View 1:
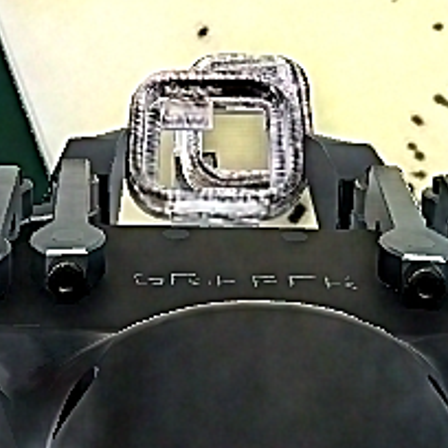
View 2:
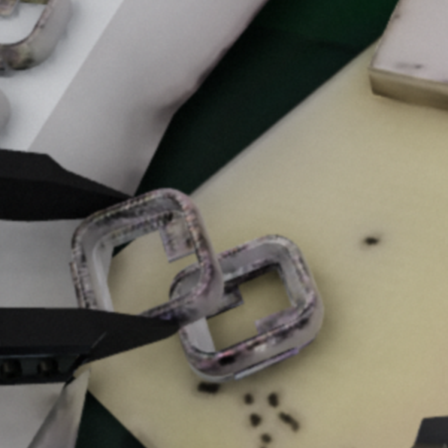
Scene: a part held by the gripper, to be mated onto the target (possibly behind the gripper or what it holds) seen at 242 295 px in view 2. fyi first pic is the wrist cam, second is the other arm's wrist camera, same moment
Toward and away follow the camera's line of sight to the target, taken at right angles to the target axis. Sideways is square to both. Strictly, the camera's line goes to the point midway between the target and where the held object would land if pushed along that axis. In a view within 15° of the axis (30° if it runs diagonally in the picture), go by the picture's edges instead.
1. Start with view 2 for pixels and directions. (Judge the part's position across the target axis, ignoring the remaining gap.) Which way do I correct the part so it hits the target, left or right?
right

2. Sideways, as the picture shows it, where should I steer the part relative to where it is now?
Further right

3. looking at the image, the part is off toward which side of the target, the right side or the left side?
the left side

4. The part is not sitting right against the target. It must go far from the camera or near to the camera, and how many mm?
Near to the camera, by 16.5 mm.
